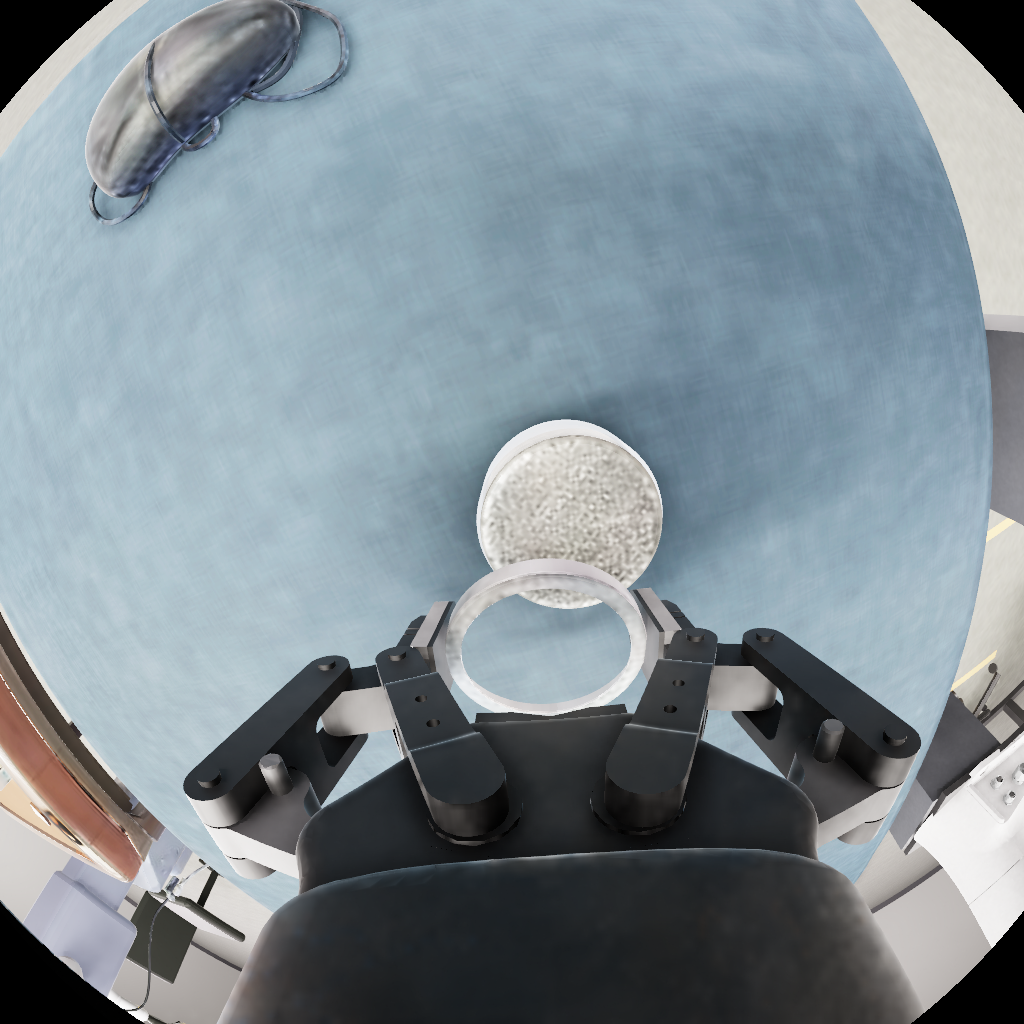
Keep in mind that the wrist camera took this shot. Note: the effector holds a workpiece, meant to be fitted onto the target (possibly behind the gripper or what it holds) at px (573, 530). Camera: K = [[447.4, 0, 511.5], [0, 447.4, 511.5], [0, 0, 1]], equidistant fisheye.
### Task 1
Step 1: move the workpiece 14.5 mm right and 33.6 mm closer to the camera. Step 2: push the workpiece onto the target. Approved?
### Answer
Not yet. Swing the workpiece's back end 5° closer to the camera, pivoting on its leading end. Then make that move, and guide it straight on.
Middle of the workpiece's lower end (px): (545, 642)
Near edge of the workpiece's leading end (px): (528, 559)
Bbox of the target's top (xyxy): [480, 437, 663, 609]
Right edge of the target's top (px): (663, 512)
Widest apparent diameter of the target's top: 185 px
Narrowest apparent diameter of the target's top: 172 px
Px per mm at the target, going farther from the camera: 3.1
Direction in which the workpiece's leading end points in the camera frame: [0.02, -0.41, 0.91]
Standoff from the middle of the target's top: 6.6 mm
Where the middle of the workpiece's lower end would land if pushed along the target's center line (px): (544, 630)
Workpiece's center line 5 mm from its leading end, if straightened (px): (546, 651)
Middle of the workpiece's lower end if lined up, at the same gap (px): (576, 538)
